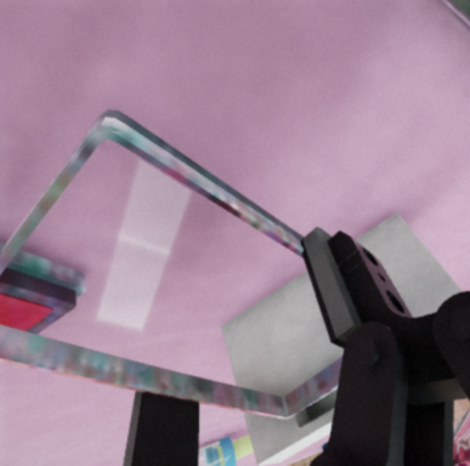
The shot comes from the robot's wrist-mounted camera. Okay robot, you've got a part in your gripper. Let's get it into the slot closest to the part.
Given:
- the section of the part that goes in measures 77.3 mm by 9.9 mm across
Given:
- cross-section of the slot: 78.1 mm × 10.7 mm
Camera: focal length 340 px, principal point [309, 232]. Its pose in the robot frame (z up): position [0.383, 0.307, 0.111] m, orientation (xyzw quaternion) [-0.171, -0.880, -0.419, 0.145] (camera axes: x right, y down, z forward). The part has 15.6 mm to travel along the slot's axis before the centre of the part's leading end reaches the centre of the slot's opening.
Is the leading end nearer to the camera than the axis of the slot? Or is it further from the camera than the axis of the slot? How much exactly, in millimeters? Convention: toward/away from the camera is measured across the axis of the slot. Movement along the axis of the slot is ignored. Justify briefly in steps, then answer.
Leading end at [346, 368], slot at [362, 377]
Gap along the axis ≈ 15.6 mm
Pushed straight in, it lands at [356, 373]
Its miss has a component of 6.6 px further from the camera
Scale that way ≈ 2.07 px/mm
Offset = 6.6 / 2.07 = 3.2 mm
So: further, 3.2 mm

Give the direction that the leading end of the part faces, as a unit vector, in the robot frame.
[-0.42, 0.88, 0.22]

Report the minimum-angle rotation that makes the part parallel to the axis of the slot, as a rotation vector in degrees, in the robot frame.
[-12, -3, -11]

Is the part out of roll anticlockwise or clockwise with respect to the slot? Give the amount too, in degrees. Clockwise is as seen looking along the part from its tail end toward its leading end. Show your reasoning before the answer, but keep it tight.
Across its leading end, its midline runs from [286, 410] to [415, 321]
Matched to the slot, that would run from [286, 411] to [414, 319]
So it's rolled about 1° clockwise
So: clockwise, 1°

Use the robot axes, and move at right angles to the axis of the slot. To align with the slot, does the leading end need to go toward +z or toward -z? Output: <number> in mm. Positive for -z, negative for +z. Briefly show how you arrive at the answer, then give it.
Move toward the bottom of the picture ≈ 0.4 mm, along [0.77, 0.20, 0.61]
Move further from the camera ≈ -3.2 mm, along [0.59, 0.15, -0.79]
z: 0.4 × 0.61 + -3.2 × -0.79 = 2.8 mm
So: -2.8

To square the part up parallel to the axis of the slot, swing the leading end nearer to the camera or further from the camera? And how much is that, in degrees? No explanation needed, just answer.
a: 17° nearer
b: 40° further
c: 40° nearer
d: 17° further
d

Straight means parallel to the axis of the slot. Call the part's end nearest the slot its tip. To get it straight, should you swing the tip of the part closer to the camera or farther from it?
farther

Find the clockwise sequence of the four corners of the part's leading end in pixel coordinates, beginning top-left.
[284, 399], [410, 312], [421, 331], [288, 420]

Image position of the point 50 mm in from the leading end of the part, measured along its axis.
[268, 333]

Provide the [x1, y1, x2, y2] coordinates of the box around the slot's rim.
[291, 325, 440, 428]

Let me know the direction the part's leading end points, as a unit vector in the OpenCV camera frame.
[0.63, 0.49, 0.61]

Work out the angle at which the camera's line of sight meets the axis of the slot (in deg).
17°

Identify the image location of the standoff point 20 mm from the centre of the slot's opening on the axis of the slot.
[349, 371]
